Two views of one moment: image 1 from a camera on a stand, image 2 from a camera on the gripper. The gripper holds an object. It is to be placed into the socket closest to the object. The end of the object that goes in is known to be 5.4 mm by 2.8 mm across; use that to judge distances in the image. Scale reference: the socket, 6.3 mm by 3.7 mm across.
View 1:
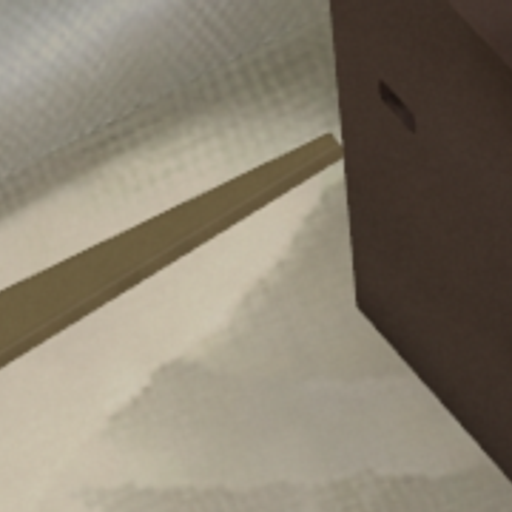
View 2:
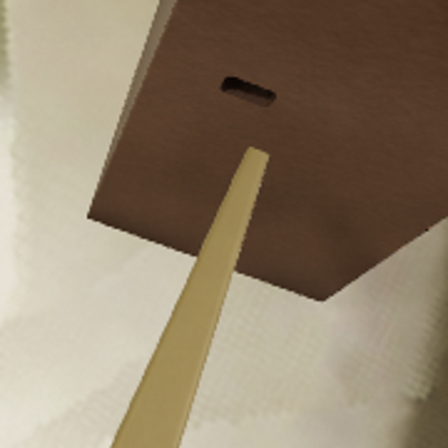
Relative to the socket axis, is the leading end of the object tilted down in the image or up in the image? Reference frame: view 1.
Down
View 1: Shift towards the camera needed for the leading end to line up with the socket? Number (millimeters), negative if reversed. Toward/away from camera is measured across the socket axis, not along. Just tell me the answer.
-4.6
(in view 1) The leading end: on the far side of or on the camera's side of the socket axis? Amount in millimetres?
Camera's side, 4.6 mm
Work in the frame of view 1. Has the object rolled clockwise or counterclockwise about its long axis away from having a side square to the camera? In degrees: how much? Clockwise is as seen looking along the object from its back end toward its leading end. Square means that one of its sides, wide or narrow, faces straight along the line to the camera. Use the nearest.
Counterclockwise, 33.4 degrees
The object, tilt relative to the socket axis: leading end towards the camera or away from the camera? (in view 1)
Towards
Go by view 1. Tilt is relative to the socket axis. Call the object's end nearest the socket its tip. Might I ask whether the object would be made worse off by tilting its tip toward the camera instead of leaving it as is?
Yes
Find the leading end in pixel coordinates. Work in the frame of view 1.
[337, 144]
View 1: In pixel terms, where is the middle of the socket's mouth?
[397, 106]
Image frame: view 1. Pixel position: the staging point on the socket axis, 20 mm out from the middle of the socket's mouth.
[239, 207]
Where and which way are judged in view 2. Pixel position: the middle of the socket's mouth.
[248, 91]
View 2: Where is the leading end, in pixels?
[257, 153]
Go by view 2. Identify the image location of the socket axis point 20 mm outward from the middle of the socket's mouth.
[201, 247]
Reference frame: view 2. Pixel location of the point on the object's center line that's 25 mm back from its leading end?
[178, 359]
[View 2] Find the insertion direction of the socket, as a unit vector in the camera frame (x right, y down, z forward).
[0.29, -0.92, 0.25]
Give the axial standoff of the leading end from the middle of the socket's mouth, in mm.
9.1 mm
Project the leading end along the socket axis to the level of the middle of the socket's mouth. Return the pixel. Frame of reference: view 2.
[278, 82]
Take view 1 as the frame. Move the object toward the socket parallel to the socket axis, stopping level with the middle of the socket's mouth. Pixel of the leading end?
[409, 98]
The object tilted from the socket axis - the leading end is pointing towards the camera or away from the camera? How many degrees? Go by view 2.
Away, 0.8 degrees
